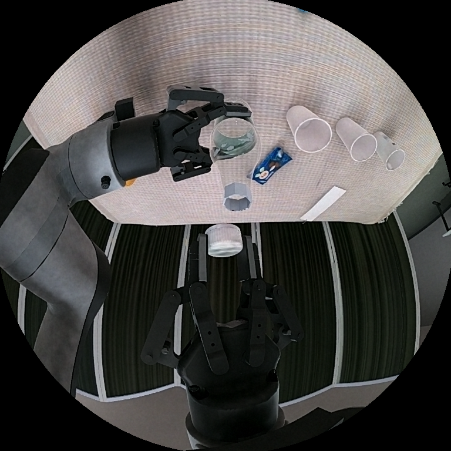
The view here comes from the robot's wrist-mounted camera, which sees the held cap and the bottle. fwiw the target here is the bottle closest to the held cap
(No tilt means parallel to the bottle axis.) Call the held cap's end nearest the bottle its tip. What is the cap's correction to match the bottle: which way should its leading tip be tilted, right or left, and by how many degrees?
Right, 7 degrees

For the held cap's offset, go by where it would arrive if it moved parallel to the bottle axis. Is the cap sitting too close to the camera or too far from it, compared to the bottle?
Too far

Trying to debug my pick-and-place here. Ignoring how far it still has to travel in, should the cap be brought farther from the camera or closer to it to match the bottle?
Closer

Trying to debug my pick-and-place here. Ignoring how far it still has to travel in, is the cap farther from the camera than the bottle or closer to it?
Farther

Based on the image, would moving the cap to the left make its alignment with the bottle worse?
Yes

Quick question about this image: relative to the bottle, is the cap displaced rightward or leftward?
It's displaced leftward.

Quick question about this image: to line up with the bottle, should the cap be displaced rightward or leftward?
It should be displaced rightward.

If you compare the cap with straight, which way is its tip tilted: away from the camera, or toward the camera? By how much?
Away from the camera, 4 degrees

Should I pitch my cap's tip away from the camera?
No.

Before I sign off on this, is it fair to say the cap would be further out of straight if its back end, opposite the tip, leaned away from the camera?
No
